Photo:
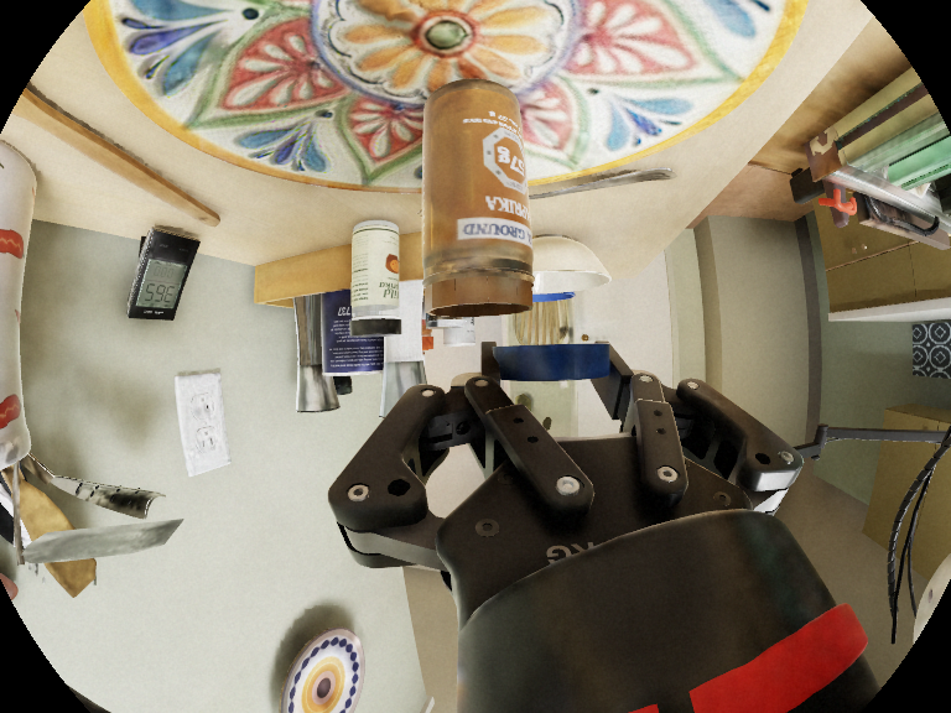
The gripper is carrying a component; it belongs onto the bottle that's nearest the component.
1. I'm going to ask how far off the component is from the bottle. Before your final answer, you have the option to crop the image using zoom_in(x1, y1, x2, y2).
zoom_in(360, 170, 710, 520)
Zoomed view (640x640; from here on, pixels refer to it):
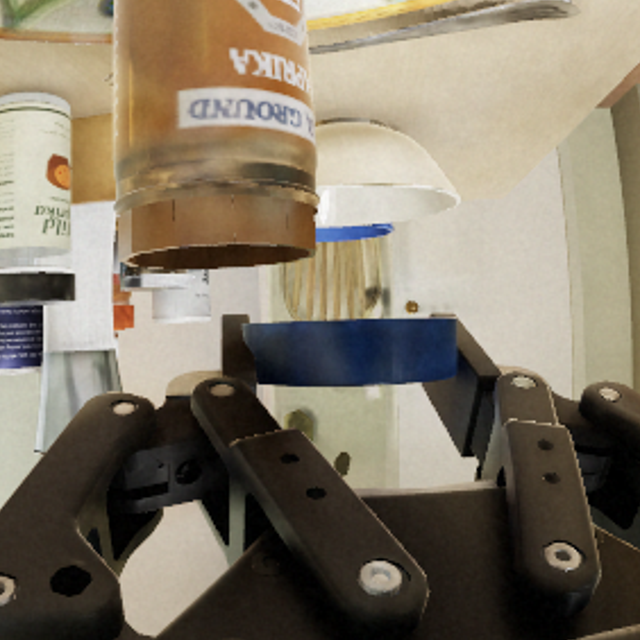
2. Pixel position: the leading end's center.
(349, 320)
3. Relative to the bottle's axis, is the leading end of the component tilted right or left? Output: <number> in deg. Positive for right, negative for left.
0
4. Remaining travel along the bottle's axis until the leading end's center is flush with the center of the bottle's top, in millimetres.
15 mm
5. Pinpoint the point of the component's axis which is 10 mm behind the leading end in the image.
(350, 363)
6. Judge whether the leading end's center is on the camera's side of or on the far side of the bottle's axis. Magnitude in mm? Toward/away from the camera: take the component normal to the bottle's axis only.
Hard to tell from this view: probably between 6 mm to the far side and 20 mm to the far side. I'd look again from closer, or from another side.
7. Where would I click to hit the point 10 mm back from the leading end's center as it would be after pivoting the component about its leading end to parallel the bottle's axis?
(351, 363)
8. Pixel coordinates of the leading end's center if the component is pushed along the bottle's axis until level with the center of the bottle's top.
(346, 258)
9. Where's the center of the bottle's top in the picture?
(219, 259)
